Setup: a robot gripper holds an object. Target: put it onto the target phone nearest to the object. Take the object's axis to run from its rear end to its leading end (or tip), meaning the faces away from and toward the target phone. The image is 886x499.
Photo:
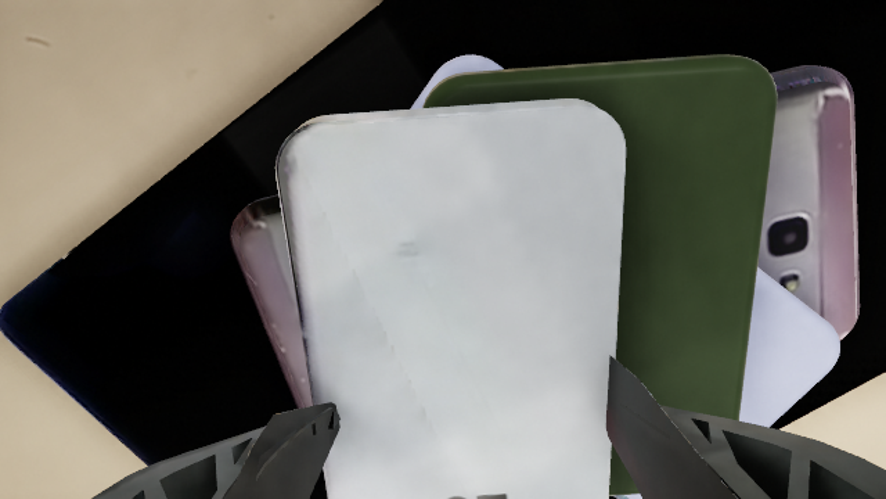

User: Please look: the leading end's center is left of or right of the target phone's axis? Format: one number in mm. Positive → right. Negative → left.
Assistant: -30.2

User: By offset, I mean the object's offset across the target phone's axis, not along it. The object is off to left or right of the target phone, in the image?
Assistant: Left

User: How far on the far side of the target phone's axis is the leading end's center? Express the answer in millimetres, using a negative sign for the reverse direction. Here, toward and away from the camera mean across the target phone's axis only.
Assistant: 5.6

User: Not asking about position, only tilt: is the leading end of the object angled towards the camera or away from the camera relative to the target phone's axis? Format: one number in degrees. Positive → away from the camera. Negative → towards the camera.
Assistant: -1.3
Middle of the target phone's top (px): [596, 313]
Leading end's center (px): [461, 381]
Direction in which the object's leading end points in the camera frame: [-0.02, -0.37, 0.93]
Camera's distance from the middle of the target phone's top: 13.0 cm
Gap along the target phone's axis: 3.0 mm
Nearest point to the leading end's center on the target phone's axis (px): [600, 320]
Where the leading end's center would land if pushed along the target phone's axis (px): [461, 373]
